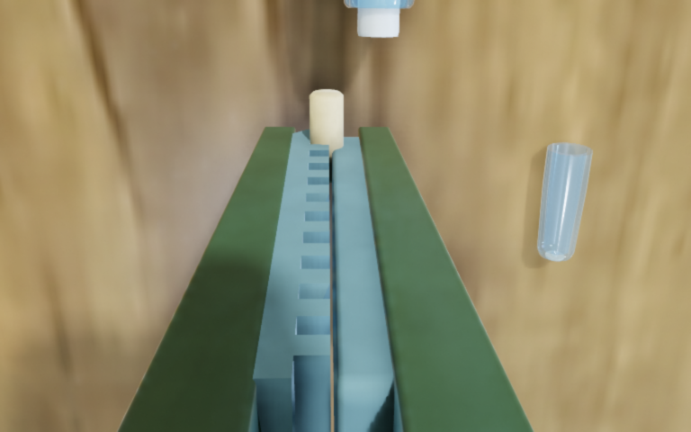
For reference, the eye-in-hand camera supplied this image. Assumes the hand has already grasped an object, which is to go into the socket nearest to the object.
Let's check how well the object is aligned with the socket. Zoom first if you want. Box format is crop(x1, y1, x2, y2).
crop(230, 0, 430, 200)
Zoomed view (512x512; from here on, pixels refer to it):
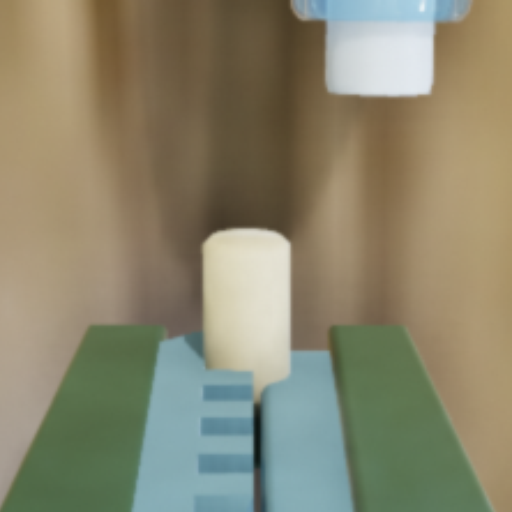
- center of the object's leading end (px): x=246, y=237
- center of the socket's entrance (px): x=378, y=91
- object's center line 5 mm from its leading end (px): x=247, y=355
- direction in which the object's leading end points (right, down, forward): [0.00, -0.91, -0.41]
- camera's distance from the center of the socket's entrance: 7.4 cm
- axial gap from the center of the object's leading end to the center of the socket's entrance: 5.7 mm
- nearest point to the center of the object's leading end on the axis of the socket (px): x=375, y=232
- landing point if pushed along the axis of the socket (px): x=245, y=93
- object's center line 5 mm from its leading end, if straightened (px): x=246, y=359
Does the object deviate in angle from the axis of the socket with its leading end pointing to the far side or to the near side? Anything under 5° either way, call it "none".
near side
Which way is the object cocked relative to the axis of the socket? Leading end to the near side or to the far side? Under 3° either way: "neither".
near side
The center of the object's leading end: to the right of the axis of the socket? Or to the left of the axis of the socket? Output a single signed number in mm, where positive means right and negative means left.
-5.3
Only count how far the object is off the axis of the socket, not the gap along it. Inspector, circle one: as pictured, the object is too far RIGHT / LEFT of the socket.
Left
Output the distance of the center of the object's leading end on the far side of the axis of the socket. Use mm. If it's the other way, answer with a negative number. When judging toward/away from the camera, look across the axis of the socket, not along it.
-1.7
